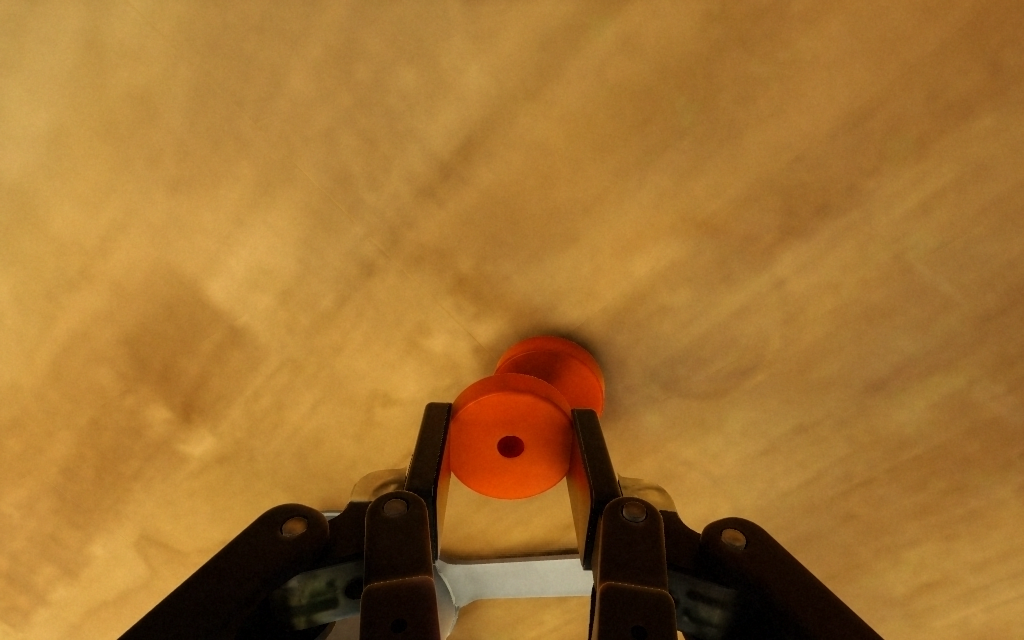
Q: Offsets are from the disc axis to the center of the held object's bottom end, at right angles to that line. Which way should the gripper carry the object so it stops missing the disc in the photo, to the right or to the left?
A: It should carry it to the right.
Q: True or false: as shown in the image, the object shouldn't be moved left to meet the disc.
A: True
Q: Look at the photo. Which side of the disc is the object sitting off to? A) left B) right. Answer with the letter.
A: A
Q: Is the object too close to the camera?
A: Yes.
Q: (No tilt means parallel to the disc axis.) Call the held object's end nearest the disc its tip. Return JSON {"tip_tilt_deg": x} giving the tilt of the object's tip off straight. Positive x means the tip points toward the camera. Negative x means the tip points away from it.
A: {"tip_tilt_deg": -2}
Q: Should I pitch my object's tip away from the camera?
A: No.
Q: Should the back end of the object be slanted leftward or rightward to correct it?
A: It should be slanted leftward.
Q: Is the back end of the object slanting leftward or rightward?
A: It slants rightward.
